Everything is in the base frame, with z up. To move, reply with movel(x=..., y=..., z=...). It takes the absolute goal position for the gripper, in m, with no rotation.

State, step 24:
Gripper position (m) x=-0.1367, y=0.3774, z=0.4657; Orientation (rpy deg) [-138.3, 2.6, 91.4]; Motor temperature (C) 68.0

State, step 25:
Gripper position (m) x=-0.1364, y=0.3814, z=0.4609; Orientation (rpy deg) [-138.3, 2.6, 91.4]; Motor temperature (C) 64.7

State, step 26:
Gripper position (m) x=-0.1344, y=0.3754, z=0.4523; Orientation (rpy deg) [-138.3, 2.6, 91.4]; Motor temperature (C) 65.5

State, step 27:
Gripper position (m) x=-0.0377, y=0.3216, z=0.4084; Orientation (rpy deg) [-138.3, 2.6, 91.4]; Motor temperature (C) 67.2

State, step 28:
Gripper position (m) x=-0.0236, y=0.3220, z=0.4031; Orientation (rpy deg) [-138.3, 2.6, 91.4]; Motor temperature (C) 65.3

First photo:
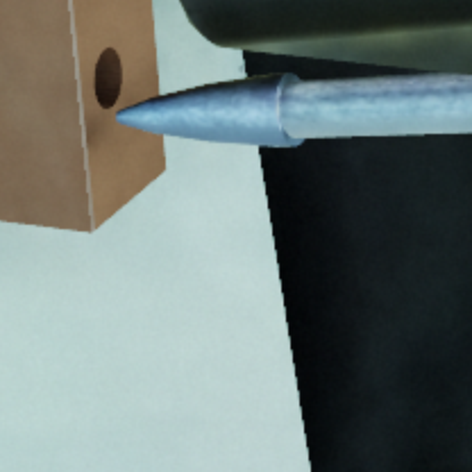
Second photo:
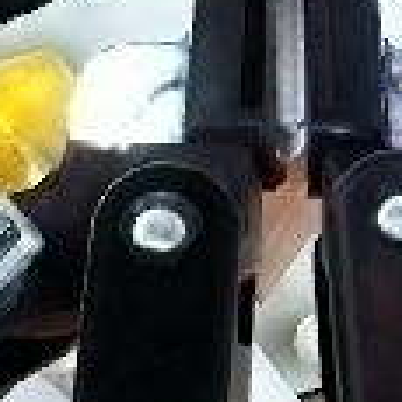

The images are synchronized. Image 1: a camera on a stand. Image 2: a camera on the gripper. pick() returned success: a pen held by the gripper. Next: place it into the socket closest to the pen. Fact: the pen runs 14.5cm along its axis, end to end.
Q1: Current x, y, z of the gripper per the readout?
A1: x=-0.0236, y=0.3220, z=0.4031
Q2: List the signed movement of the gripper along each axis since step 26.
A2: x=0.1108, y=-0.0534, z=-0.0492
